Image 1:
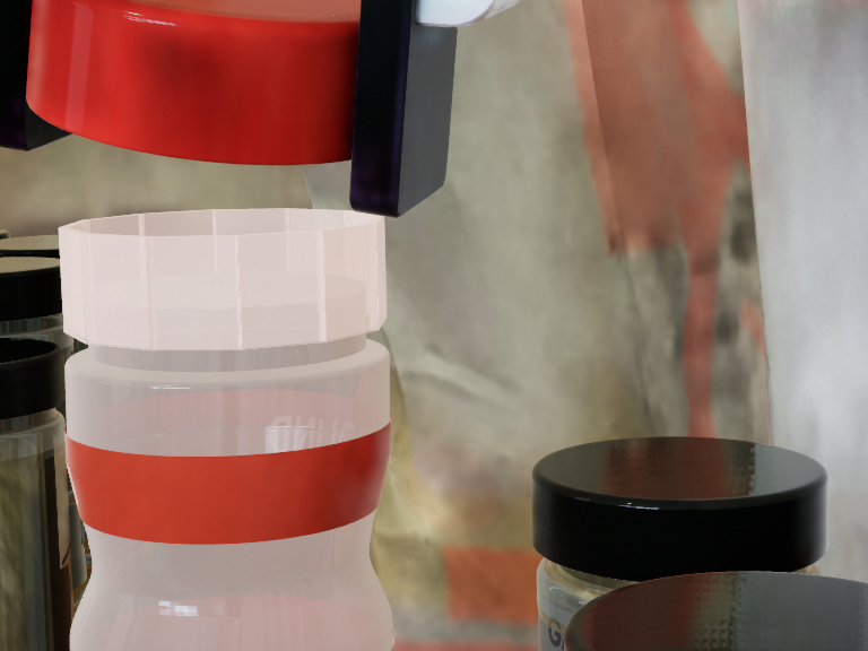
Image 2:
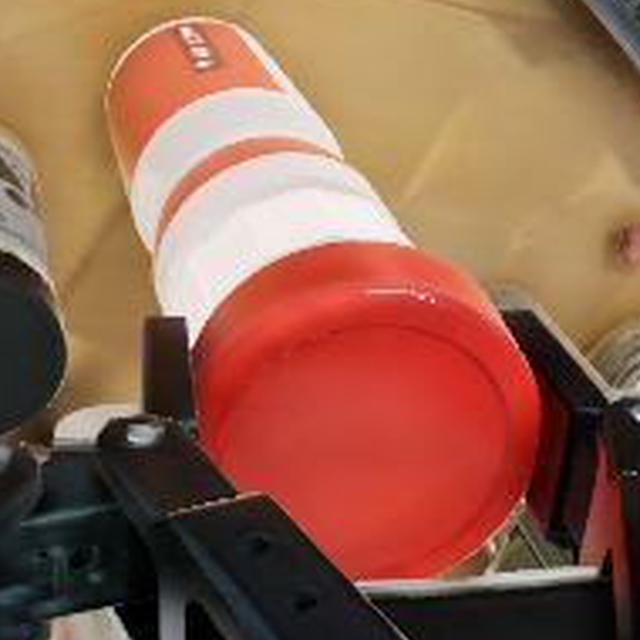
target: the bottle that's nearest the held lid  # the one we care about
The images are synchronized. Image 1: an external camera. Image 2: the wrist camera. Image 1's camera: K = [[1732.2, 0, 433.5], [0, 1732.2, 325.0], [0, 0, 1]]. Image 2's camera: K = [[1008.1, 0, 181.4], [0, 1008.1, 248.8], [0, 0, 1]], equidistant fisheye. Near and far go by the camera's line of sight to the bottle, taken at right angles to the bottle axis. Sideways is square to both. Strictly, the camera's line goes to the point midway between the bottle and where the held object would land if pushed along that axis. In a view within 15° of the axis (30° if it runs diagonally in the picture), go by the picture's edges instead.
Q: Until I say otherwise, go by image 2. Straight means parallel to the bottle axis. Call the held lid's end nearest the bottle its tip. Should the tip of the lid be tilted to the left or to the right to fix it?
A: The tip should be tilted to the left.
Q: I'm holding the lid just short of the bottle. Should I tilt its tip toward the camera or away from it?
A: Toward the camera.
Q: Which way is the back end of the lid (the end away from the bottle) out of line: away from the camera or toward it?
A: Toward it
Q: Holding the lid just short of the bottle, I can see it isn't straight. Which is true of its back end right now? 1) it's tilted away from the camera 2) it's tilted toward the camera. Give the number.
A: 2
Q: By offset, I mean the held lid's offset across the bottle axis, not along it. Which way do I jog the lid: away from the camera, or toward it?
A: away
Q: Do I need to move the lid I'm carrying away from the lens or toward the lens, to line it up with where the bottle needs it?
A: I need to move it away from the lens.
